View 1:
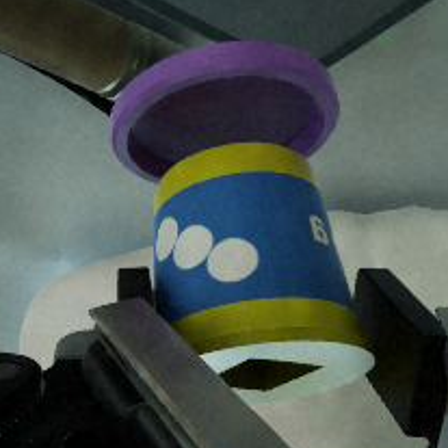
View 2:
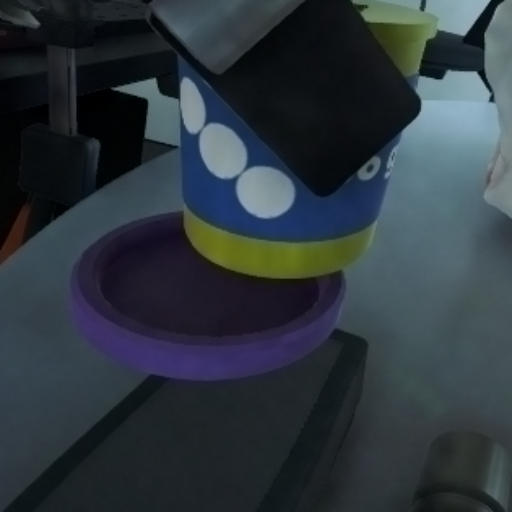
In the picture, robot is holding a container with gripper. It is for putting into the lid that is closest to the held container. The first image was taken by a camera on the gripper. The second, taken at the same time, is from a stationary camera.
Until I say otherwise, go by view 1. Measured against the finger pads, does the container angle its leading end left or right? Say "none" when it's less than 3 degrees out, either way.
none

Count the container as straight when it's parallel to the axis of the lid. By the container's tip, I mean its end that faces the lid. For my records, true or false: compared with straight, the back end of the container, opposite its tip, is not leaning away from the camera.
True

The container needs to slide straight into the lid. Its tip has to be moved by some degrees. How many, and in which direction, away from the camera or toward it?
2 degrees, toward the camera.

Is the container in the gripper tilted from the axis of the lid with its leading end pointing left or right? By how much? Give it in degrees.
1 degree left
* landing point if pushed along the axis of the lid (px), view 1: [230, 164]
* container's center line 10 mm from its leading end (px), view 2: [284, 186]
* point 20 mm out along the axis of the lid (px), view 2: [224, 172]
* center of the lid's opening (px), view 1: [224, 136]
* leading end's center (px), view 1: [233, 185]
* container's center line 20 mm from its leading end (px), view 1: [243, 261]
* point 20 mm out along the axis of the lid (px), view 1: [234, 215]

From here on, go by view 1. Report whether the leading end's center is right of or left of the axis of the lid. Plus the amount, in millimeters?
1 mm right

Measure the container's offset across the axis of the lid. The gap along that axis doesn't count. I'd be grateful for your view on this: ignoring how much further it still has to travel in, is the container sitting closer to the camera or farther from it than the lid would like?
farther

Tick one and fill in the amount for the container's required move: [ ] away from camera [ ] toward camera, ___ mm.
Toward camera, 13 mm
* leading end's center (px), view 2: [280, 230]
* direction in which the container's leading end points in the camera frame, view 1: [-0.06, -0.91, 0.42]
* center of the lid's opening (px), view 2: [216, 265]
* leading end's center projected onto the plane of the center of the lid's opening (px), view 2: [277, 254]

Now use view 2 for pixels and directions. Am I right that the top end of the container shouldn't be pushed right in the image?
No

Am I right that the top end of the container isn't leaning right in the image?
Yes
